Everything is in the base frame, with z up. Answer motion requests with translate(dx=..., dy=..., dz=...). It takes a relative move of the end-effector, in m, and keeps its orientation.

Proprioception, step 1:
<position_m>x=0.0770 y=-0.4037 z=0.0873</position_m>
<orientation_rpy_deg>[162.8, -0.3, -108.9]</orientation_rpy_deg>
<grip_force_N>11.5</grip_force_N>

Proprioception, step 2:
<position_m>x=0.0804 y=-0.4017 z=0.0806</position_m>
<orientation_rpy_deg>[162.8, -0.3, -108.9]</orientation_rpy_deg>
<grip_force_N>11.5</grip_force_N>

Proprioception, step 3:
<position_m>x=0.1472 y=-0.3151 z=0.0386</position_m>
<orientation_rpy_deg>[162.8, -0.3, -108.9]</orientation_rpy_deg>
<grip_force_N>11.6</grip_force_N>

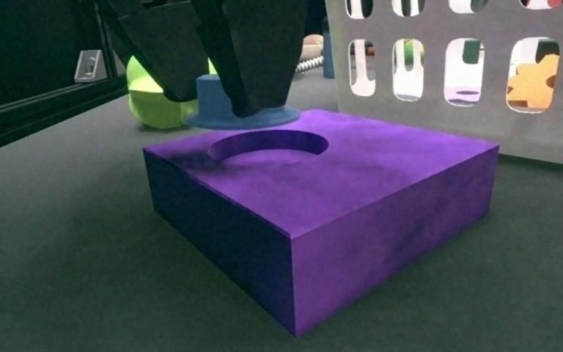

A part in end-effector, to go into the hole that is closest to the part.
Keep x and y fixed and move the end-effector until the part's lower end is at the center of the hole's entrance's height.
translate(dx=0.0000, dy=0.0000, dz=-0.0105)
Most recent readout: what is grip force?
11.6 N
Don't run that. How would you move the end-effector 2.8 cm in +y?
translate(dx=0.0000, dy=0.0280, dz=0.0000)
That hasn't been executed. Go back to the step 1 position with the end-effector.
translate(dx=-0.0702, dy=-0.0886, dz=0.0487)
